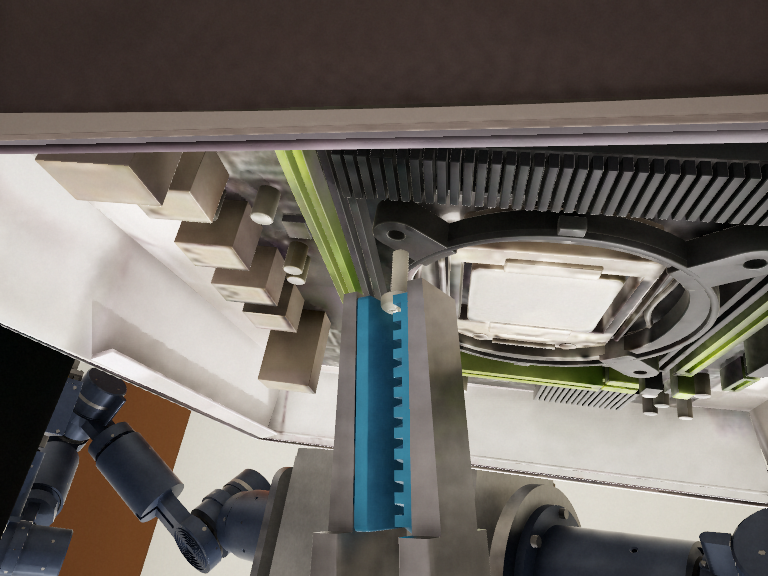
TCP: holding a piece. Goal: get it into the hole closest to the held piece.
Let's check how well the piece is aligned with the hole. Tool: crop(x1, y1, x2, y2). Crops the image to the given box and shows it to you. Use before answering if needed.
crop(340, 210, 460, 330)
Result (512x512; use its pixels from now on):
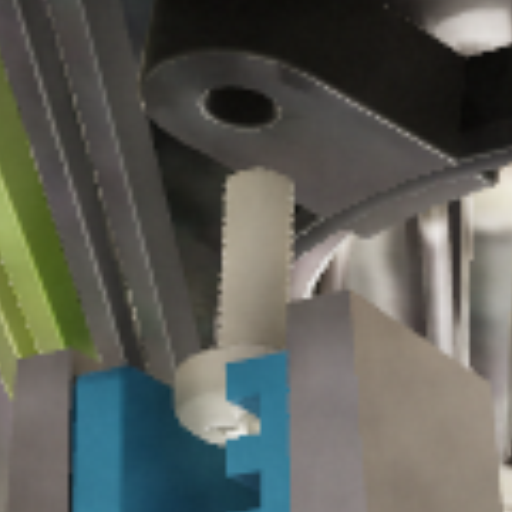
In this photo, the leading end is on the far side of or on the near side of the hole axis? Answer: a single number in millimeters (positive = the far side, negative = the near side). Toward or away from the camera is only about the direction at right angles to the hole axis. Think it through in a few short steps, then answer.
Leading end at x=259, y=180, hole at x=239, y=109
Gap along the axis ≈ 3.3 mm
Pushed straight in, it lands at x=268, y=129
Its miss has a component of 15.3 px to the far side
Scale that way ≈ 8.93 px/mm
Offset = 15.3 / 8.93 = 1.7 mm
=> 1.7
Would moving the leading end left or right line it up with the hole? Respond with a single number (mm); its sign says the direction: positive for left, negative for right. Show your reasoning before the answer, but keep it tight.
Leading end at x=259, y=180, hole at x=239, y=109
Gap along the axis ≈ 3.3 mm
Pushed straight in, it lands at x=268, y=129
Its miss has a component of 31.9 px right
Scale that way ≈ 17.6 px/mm
Offset = 31.9 / 17.6 = 1.8 mm
=> 1.8
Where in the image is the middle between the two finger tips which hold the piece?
x=257, y=388
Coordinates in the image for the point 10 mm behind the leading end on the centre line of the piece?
x=253, y=341
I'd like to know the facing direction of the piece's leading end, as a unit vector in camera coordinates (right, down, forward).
[0.05, -0.91, 0.42]
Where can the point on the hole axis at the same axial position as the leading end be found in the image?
x=230, y=160
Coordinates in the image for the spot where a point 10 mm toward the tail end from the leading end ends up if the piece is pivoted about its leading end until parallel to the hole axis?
x=233, y=338
